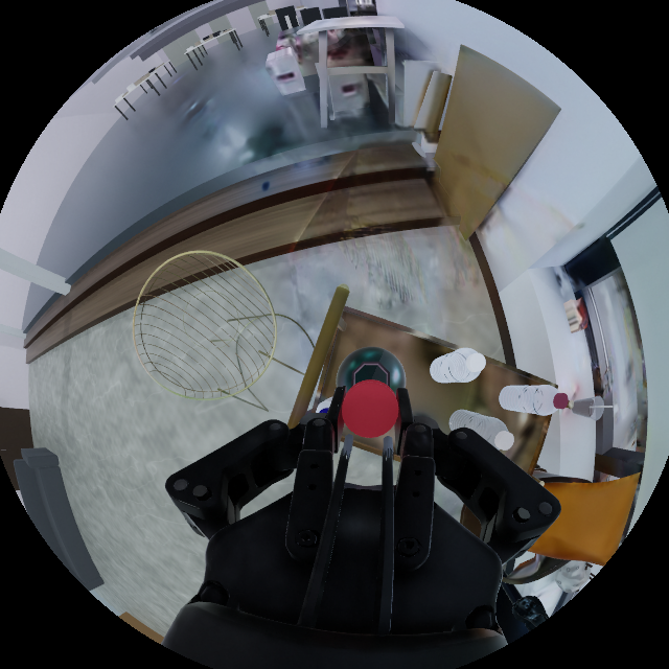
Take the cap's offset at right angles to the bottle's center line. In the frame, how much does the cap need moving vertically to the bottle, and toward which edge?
16.0 mm, toward the top edge
